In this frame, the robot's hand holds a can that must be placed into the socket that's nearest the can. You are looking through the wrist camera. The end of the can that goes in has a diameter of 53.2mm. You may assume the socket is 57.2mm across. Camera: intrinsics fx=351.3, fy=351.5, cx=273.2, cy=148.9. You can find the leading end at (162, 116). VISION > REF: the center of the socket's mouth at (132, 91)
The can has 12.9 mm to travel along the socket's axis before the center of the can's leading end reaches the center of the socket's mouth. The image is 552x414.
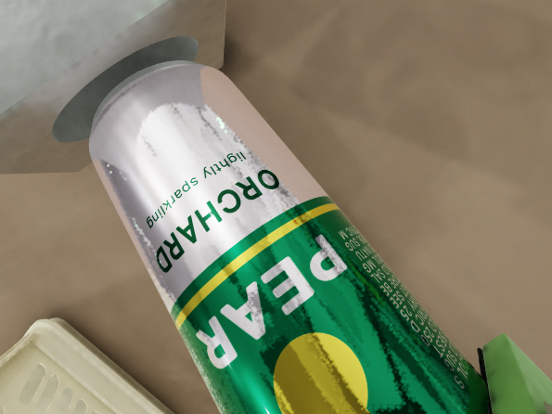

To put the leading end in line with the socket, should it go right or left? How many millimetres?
left, 2.7 mm
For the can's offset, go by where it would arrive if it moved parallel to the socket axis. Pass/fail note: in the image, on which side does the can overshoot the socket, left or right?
Right
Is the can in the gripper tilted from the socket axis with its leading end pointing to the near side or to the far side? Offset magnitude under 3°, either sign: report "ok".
far side
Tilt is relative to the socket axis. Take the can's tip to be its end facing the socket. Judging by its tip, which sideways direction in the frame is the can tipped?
Right
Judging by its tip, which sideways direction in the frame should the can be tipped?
Left
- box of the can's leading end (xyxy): [89, 59, 221, 163]
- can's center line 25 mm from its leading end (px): (197, 168)
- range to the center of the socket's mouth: 13.4 cm
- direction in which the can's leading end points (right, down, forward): [-0.58, -0.71, 0.40]
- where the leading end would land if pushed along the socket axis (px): (138, 86)
